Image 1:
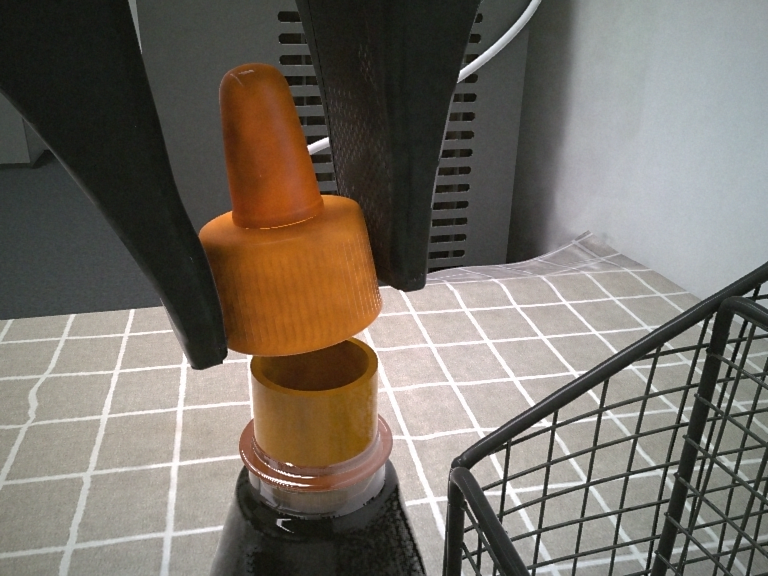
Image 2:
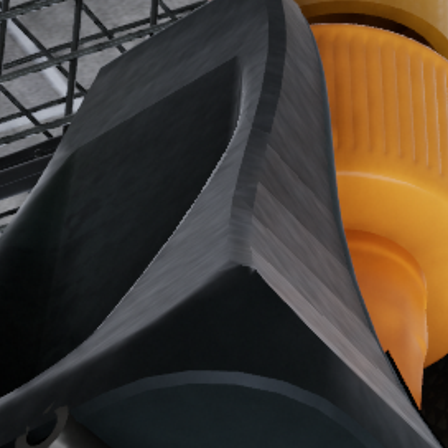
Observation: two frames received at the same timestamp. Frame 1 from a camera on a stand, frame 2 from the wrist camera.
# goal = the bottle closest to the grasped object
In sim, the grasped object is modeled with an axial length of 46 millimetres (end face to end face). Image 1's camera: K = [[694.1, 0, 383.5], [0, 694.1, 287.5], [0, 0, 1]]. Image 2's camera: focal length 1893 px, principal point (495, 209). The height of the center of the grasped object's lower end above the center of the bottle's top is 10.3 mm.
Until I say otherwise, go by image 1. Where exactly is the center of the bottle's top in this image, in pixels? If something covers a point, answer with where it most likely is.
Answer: (314, 361)

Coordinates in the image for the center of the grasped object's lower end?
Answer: (300, 316)

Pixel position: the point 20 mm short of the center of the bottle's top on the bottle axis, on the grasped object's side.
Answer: (313, 267)

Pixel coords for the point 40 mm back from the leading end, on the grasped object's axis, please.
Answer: (257, 101)

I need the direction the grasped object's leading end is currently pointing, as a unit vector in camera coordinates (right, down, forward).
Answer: [0.13, 0.92, 0.38]

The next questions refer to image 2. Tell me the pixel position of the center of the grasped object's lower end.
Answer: (331, 147)

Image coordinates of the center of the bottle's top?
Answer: (343, 85)

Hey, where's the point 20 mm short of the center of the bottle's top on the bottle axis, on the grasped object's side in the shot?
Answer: (351, 238)

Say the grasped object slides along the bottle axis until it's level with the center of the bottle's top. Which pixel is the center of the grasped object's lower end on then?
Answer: (328, 70)

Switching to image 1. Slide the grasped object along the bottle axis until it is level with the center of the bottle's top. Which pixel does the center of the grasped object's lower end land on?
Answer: (301, 364)

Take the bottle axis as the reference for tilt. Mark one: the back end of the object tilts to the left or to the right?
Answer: left

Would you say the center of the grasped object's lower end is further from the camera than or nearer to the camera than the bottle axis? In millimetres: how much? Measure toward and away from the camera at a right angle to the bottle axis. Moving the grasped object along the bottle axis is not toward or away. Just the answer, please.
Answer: Nearer, 0.9 mm

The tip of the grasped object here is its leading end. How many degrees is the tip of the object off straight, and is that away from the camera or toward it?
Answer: 3°, toward the camera
